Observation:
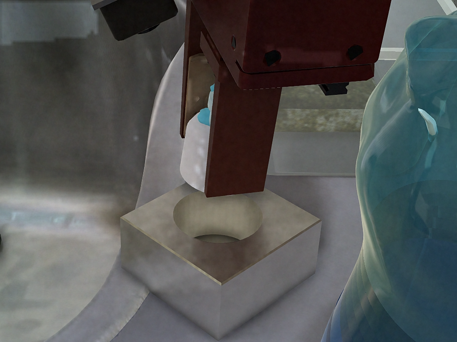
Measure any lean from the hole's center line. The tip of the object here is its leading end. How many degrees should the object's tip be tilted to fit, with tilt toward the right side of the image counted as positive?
6°

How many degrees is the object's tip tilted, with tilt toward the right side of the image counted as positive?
-6°

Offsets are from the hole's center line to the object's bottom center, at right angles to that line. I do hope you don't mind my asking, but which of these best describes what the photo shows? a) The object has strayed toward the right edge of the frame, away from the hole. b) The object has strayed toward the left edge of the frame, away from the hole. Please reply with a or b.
b

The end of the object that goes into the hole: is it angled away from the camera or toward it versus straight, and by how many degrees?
Away from the camera, 2°

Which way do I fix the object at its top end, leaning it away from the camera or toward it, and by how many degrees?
Away from the camera, 2°

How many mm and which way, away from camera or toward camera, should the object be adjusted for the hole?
26 mm toward the camera.
